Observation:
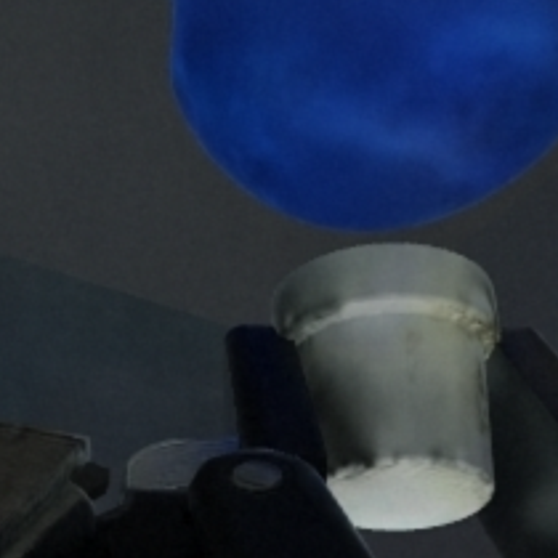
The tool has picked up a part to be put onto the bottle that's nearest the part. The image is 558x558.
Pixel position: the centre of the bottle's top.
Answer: [384, 201]
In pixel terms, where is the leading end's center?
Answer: [379, 300]
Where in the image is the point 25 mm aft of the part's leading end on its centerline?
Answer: [401, 499]
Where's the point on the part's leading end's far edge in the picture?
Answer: [378, 351]
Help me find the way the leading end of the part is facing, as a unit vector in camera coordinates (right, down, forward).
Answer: [0.05, -0.83, 0.55]
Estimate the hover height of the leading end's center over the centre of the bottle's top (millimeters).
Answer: 14 mm
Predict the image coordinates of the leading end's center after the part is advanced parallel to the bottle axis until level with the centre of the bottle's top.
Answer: [383, 202]
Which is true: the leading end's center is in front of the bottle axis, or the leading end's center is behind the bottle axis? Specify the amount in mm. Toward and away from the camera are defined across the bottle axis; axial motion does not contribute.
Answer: 0 mm
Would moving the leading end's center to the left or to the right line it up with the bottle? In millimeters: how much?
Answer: 0 mm
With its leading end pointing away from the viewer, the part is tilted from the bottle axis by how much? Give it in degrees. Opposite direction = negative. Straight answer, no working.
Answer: 2
